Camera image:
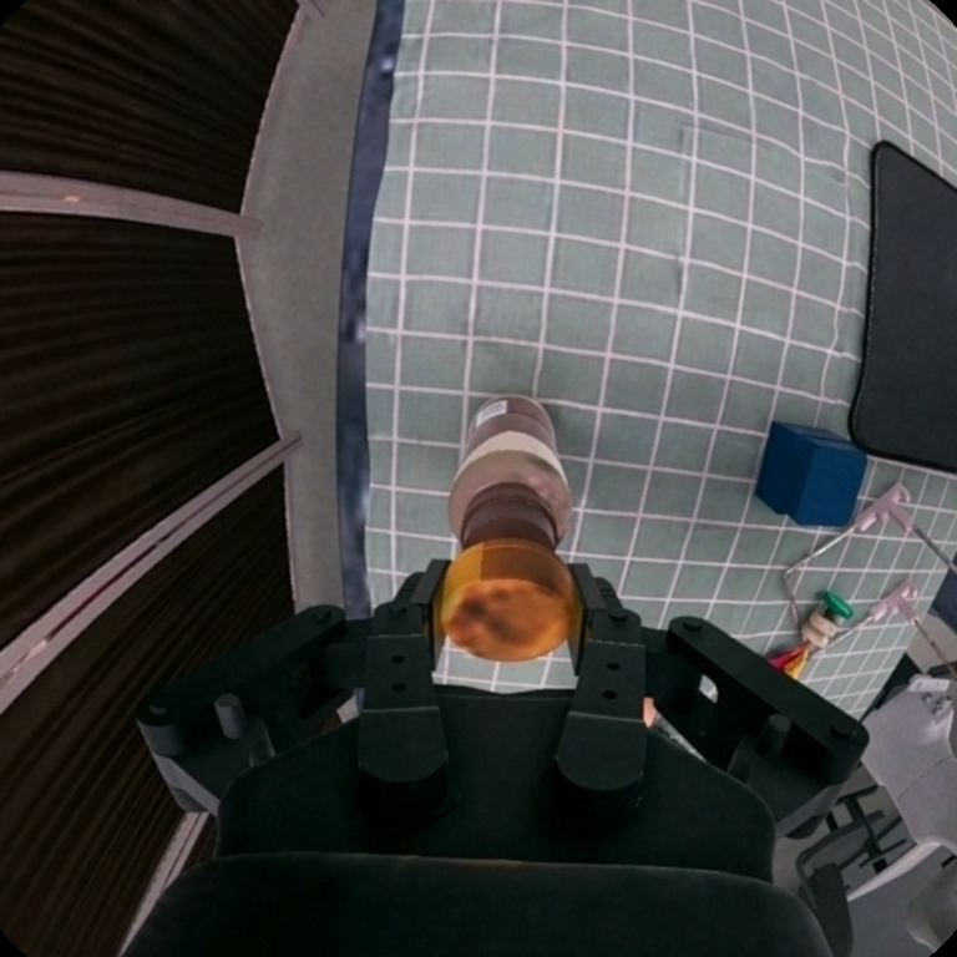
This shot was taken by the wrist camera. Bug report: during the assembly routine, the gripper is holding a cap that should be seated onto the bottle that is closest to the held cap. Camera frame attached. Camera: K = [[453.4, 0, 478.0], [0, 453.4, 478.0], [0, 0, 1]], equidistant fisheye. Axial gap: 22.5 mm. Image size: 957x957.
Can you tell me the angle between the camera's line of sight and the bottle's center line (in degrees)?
31°
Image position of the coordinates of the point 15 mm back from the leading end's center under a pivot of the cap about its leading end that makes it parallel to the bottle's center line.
(508, 616)
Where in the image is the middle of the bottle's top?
(508, 559)
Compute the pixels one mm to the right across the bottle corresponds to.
2.8
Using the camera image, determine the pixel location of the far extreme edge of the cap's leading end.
(508, 626)
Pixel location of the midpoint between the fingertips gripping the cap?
(508, 594)
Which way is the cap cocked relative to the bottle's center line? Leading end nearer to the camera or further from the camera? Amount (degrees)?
nearer, 10°
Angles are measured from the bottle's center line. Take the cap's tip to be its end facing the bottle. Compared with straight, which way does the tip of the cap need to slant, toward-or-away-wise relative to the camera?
Away from the camera
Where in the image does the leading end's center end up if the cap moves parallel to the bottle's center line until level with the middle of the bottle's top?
(509, 551)
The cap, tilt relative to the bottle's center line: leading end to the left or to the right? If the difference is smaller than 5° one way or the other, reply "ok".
ok
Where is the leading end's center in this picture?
(508, 586)
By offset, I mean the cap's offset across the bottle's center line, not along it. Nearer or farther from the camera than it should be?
nearer
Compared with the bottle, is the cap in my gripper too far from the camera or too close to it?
It's too close to the camera.
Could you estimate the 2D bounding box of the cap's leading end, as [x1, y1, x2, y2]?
[446, 538, 571, 626]
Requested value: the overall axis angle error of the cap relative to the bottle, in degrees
10°
